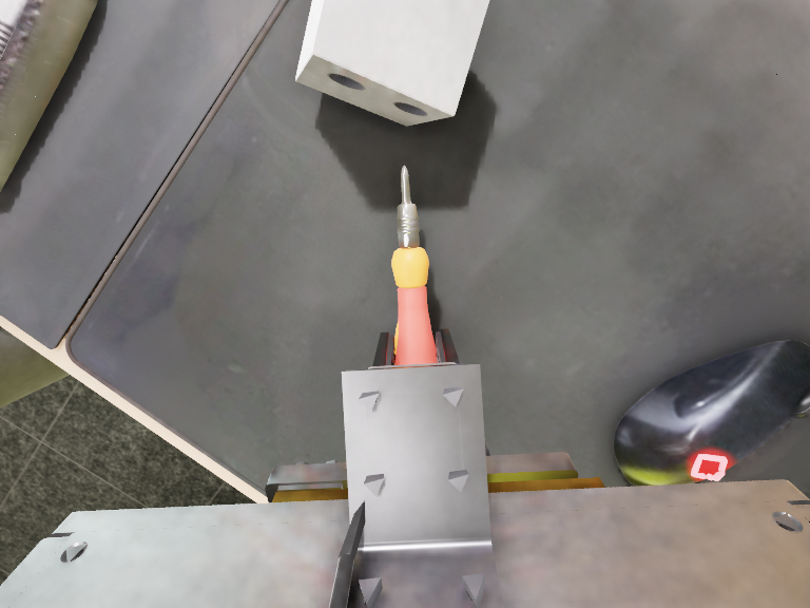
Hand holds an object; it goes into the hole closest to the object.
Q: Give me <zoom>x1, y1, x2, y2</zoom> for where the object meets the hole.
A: <zoom>310, 50, 530, 270</zoom>
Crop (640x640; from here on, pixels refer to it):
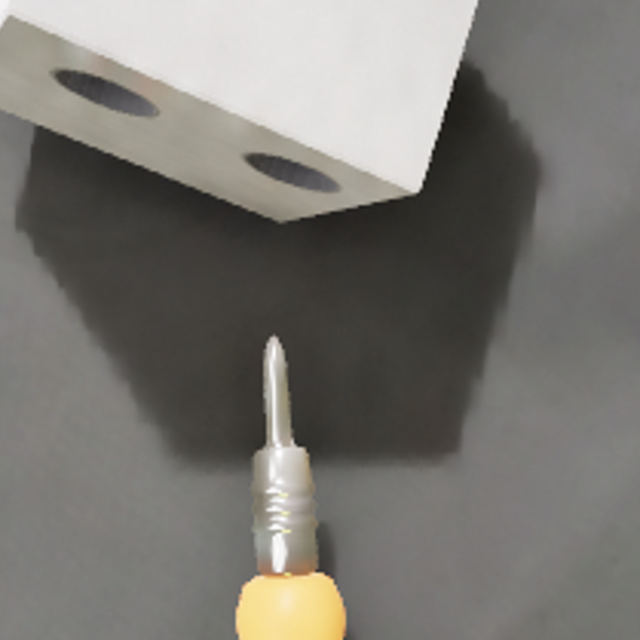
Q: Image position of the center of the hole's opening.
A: (291, 173)
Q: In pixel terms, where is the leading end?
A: (273, 336)
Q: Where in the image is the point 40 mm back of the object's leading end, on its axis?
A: (290, 608)
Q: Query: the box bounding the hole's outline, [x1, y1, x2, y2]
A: [245, 153, 337, 191]
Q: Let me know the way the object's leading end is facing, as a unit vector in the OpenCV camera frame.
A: [-0.07, -0.98, -0.21]
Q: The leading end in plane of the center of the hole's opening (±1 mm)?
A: no
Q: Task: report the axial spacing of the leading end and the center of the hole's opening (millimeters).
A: 22.1 mm
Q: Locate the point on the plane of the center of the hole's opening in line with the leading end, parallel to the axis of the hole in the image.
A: (317, 181)
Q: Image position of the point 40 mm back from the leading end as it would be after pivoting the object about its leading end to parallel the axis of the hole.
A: (198, 597)
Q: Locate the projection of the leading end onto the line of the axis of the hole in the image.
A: (247, 328)
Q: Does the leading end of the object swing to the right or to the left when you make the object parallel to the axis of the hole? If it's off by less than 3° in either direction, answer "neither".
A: right
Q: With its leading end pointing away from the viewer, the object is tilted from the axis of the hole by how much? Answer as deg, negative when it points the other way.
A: 2
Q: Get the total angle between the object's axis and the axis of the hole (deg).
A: 20°
